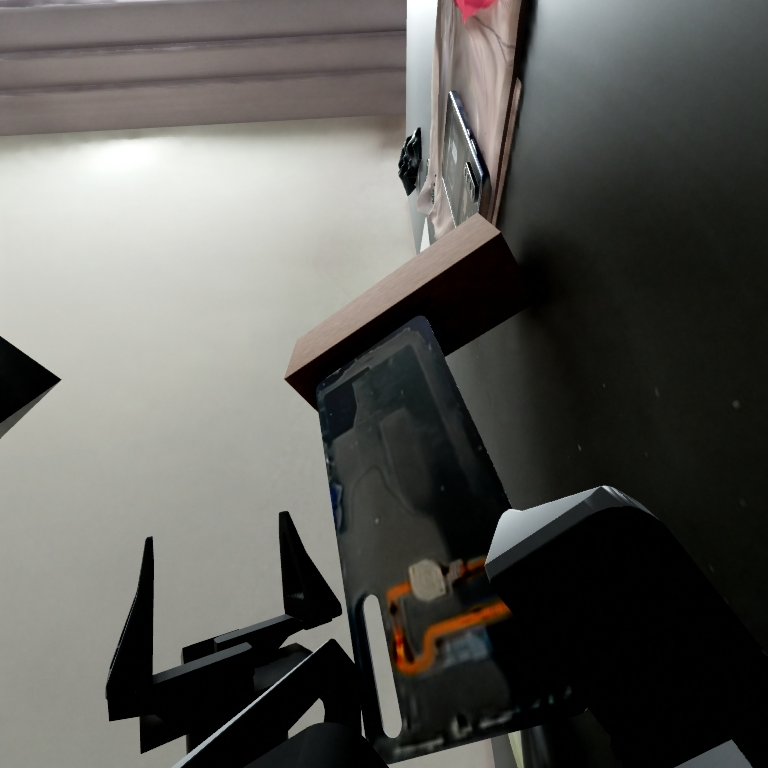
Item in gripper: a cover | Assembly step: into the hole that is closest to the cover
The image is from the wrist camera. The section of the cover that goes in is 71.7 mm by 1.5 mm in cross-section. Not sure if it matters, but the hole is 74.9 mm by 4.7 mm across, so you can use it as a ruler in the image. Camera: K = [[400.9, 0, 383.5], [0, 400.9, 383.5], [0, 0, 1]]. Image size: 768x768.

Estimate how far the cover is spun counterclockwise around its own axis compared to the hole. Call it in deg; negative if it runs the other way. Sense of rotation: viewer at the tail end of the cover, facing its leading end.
0.9
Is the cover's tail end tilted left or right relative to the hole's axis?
right
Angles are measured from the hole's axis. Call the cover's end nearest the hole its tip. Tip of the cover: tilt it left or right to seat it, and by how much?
Right by 11.7°
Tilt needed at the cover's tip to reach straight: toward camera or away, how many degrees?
Away, 13.4°
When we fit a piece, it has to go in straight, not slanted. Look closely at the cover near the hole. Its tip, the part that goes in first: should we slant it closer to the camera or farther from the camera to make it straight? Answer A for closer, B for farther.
B
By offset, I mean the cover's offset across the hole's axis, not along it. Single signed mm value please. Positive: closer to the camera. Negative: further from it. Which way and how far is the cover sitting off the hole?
-3.2
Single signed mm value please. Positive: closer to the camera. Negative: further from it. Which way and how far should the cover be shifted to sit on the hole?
3.2
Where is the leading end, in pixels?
(366, 350)
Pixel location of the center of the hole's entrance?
(373, 336)
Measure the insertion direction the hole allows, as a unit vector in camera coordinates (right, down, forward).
[-0.03, -0.55, 0.84]
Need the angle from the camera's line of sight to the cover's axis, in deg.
42.9
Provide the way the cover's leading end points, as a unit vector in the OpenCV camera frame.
[-0.23, -0.71, 0.67]
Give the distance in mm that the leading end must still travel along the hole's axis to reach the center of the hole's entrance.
9.7 mm
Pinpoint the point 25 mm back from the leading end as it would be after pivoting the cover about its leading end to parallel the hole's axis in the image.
(365, 375)
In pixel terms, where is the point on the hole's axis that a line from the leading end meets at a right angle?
(373, 345)
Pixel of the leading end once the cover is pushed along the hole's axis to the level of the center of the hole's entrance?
(366, 342)
